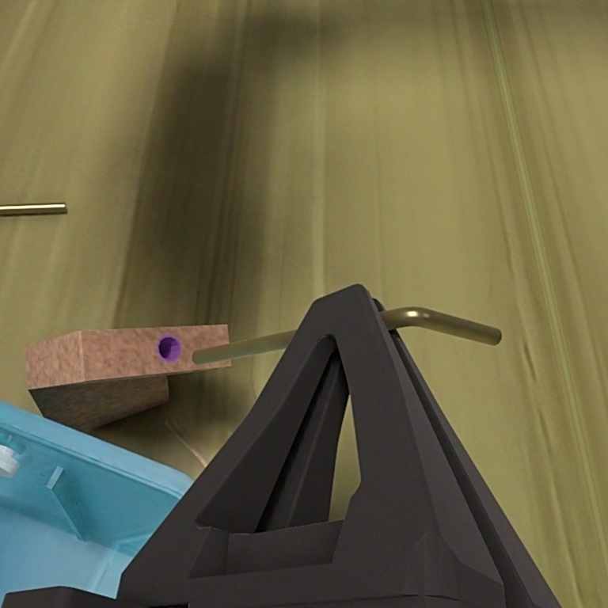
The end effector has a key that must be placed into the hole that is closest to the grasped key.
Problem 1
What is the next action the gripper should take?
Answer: Tilt the key's back end 9° to the near side, pivoting on its leading end. Move the key 4.2 mm toward the top of the picture. Then slide it straight in.
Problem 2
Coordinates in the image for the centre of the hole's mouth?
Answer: (169, 348)
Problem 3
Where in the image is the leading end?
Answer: (197, 357)
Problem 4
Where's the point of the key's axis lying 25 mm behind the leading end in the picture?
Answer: (261, 345)
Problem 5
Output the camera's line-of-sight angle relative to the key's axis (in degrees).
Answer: 43
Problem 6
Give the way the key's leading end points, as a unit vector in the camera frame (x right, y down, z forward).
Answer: [-0.78, 0.18, 0.60]
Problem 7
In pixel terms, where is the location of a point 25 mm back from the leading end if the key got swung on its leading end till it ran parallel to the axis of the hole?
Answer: (251, 349)
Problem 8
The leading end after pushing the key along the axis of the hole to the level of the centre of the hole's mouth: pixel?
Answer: (172, 361)
